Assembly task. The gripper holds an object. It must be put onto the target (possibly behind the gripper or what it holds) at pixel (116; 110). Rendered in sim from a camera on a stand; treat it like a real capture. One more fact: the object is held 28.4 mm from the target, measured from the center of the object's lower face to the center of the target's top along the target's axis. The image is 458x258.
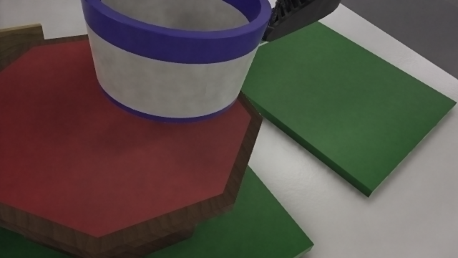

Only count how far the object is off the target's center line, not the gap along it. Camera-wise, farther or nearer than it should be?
Nearer
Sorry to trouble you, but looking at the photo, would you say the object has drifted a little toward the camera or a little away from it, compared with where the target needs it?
toward
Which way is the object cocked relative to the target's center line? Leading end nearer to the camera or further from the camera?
nearer
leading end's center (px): (170, 78)
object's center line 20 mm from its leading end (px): (174, 35)
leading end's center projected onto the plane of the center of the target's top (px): (167, 125)
